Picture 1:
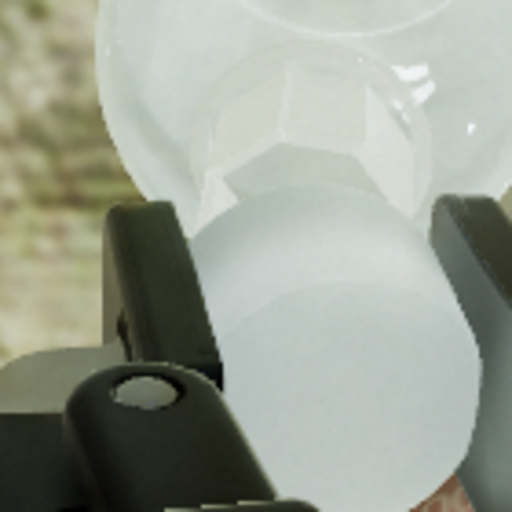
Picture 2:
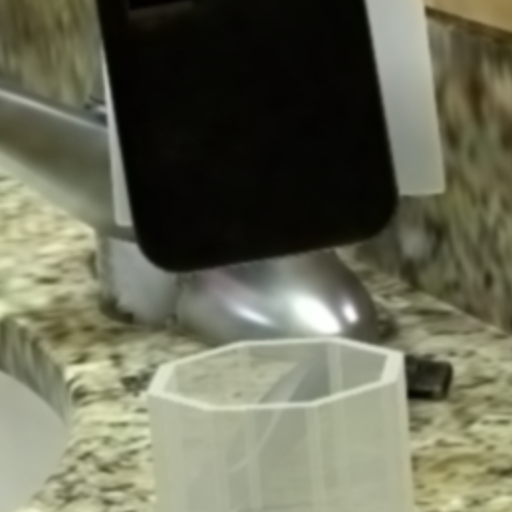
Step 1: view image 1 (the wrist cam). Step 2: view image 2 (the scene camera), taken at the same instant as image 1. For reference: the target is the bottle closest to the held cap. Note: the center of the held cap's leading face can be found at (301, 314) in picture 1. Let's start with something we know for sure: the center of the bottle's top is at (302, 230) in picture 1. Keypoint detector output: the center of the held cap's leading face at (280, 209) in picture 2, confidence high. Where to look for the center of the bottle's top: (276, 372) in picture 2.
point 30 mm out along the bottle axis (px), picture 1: (281, 386)
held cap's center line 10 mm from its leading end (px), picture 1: (320, 367)
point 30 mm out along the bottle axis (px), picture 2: (248, 37)
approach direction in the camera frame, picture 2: [0.10, 0.95, 0.28]
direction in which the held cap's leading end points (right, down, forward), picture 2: [0.10, 0.99, 0.04]
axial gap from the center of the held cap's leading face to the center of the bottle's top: 14.5 mm
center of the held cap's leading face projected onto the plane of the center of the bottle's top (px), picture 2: (293, 368)
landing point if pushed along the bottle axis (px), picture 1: (309, 243)
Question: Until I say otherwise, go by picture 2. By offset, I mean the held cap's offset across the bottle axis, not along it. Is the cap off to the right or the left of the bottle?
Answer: It's off to the right.
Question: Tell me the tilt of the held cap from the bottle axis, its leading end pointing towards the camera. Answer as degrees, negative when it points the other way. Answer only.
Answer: +14
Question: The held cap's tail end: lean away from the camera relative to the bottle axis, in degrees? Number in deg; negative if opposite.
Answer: +14
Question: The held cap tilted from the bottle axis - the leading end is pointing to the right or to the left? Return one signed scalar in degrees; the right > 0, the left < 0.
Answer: +1
